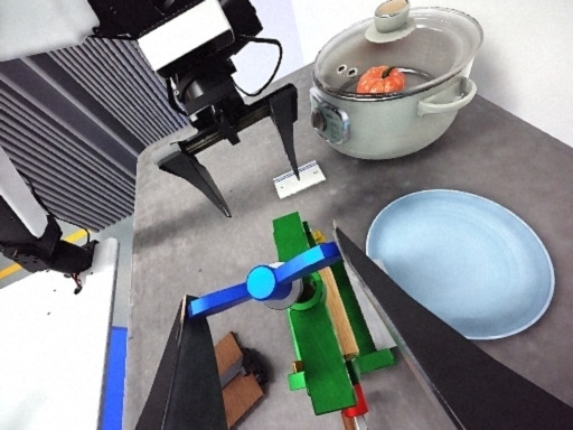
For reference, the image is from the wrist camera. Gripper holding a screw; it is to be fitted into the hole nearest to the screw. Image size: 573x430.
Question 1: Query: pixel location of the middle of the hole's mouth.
(300, 286)
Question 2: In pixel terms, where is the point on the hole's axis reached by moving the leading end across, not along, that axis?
(298, 284)
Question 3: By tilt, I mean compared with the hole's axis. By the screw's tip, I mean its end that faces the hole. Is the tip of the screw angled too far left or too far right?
Too far right
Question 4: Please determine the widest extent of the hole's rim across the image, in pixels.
32
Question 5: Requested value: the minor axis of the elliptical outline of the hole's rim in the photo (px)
29
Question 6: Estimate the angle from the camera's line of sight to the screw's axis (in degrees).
16
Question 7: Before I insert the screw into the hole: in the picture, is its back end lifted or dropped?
Dropped
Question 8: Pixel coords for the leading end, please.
(294, 287)
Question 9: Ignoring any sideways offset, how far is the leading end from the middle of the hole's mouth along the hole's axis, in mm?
4.9 mm
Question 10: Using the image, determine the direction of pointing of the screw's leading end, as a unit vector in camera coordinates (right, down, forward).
[0.31, 0.32, 0.89]
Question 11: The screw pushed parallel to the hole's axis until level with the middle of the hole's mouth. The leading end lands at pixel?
(296, 288)
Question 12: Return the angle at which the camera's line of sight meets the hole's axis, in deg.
19
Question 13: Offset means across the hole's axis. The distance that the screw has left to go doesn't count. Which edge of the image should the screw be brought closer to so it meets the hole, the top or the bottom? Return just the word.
top
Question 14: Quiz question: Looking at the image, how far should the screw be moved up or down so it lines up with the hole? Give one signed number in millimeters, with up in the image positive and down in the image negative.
+1.5 mm
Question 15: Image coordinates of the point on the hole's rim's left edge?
(285, 287)
